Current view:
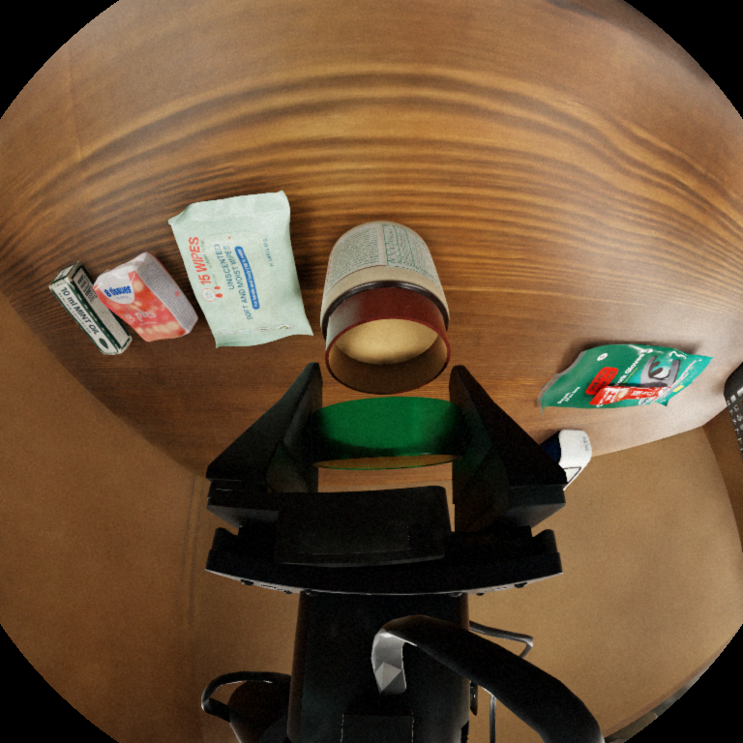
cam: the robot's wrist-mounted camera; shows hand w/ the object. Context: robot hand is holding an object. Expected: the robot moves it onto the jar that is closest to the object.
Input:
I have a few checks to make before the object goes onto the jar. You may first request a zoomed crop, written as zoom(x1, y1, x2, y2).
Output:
zoom(240, 280, 520, 560)
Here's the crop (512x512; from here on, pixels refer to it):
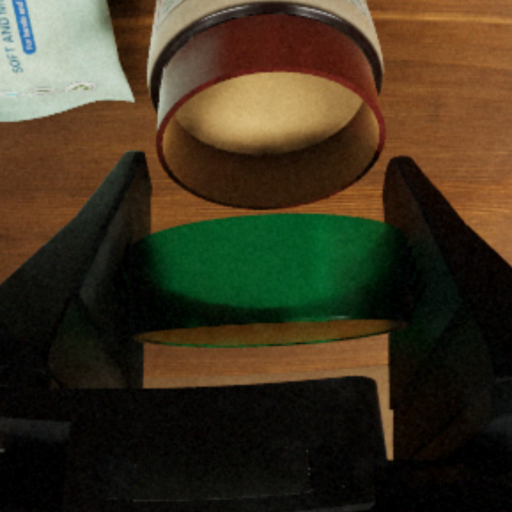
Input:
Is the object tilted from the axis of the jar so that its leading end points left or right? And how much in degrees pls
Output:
1° right
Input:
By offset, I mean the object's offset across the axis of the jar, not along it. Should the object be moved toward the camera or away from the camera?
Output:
toward the camera
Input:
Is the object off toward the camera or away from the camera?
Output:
away from the camera
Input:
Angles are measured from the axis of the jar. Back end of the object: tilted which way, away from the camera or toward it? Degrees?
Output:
Away from the camera, 14°
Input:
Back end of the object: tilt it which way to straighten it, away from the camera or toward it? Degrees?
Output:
Toward the camera, 14°
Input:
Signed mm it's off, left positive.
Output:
3 mm
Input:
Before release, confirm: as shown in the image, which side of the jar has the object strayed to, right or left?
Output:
Left
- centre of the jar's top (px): [272, 150]
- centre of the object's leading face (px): [268, 254]
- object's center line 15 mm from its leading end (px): [271, 314]
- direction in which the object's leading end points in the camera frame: [-0.03, -0.93, 0.38]
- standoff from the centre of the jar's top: 25 mm
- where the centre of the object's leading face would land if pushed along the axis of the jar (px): [262, 170]
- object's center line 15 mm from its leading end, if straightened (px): [272, 311]
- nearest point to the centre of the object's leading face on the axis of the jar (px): [279, 236]
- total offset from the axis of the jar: 9 mm
